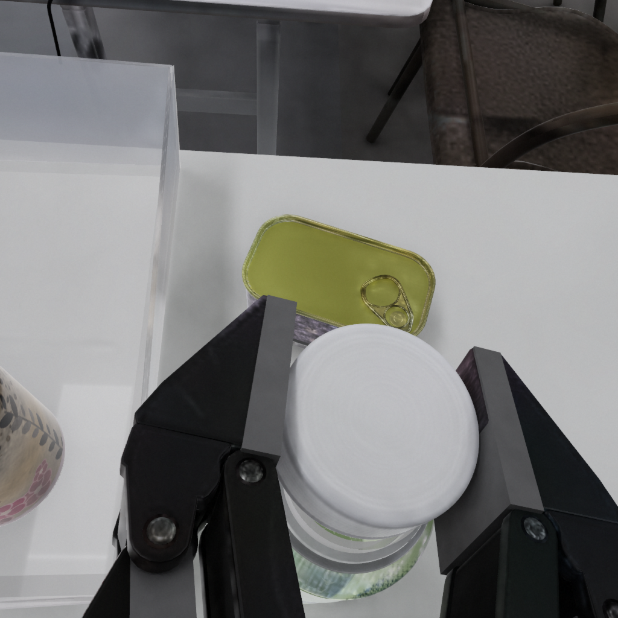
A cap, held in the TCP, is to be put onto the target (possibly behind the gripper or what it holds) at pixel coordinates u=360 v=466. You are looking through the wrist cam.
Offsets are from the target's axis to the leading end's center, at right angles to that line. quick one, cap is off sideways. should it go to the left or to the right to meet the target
to the right

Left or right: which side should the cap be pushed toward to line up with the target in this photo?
right

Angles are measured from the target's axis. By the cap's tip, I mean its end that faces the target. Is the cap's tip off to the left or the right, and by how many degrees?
The left, 9°

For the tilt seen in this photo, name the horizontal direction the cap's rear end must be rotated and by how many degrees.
Left, 9°

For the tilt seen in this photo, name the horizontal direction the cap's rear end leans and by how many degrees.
Right, 9°

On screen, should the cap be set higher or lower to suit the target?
lower

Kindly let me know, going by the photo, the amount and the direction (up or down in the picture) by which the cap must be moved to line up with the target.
Down, 2.5 mm

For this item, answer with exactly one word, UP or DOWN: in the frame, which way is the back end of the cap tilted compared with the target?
UP
